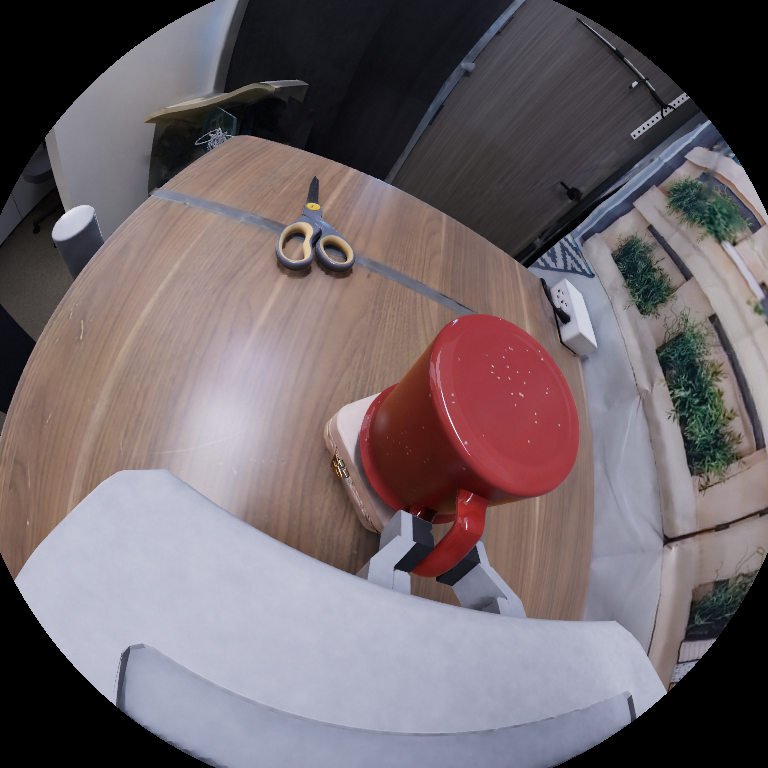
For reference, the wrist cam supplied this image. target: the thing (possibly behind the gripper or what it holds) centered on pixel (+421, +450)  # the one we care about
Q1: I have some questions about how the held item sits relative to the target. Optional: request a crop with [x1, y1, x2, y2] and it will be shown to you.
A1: [210, 300, 610, 700]
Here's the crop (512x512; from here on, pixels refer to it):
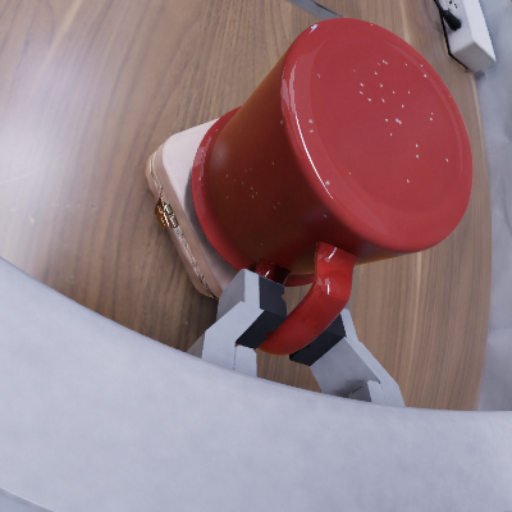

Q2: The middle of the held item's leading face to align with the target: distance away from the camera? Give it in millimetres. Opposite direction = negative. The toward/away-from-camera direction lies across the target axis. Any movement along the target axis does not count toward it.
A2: 9

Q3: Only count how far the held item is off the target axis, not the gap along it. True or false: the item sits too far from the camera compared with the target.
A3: False

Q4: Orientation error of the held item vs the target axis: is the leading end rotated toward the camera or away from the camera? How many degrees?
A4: 4° away

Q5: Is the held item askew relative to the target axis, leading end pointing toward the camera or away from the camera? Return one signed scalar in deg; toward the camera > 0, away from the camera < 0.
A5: -4

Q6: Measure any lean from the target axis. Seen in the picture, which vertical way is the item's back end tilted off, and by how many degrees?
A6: Up, 7°

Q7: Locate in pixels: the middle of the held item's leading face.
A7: [285, 189]

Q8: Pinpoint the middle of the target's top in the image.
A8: [270, 192]

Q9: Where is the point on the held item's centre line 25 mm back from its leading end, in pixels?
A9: [311, 174]

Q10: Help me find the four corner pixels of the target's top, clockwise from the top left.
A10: [167, 146], [292, 99], [350, 225], [240, 302]

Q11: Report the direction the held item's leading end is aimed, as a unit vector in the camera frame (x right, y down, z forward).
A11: [-0.32, 0.45, 0.84]

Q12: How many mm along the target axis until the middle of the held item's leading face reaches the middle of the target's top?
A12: 27 mm

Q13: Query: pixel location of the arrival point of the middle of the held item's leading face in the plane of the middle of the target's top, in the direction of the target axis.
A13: [257, 197]
